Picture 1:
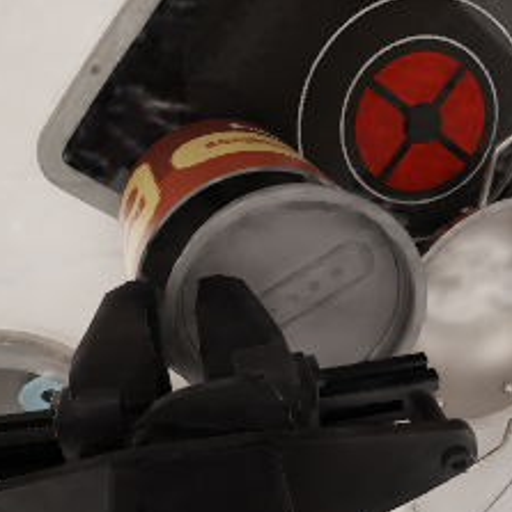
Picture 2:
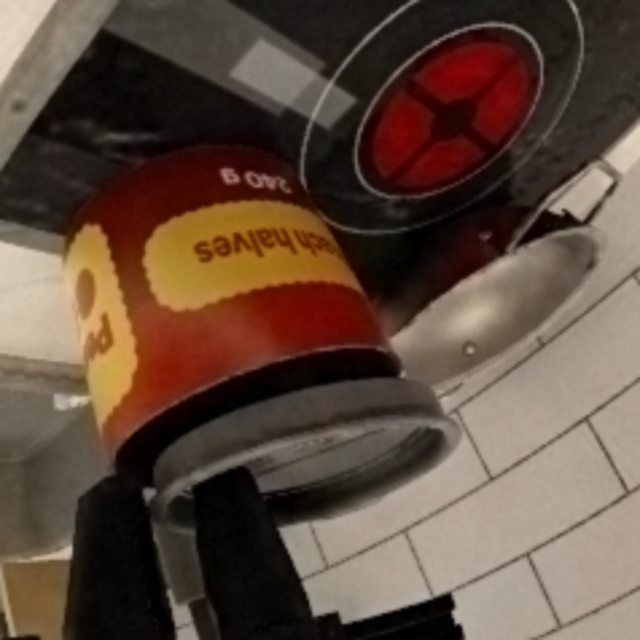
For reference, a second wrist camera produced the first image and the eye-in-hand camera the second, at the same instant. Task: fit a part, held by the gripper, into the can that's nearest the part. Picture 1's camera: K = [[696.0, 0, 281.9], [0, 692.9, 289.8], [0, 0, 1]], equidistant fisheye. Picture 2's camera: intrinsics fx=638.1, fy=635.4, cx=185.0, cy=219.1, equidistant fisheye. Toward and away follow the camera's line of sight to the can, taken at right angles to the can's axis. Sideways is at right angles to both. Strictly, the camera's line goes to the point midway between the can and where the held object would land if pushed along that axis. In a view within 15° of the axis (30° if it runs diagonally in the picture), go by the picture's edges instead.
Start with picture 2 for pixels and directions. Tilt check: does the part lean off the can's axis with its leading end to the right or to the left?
right

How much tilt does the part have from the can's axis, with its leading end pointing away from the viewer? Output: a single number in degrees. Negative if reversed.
2

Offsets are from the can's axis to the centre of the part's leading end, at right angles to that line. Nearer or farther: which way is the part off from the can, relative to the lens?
Farther

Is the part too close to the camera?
No.
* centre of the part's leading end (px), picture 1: [291, 297]
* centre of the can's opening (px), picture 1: [260, 287]
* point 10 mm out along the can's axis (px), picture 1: [271, 305]
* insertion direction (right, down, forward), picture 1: [-0.29, -0.45, 0.84]
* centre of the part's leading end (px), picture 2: [298, 444]
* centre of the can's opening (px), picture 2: [260, 429]
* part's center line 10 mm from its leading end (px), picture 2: [309, 488]
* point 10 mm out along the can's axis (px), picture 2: [276, 471]
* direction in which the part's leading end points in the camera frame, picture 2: [-0.16, -0.74, 0.65]
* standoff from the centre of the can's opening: 5.4 mm
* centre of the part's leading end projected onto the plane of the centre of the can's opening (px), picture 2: [289, 423]
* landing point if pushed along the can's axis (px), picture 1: [285, 287]
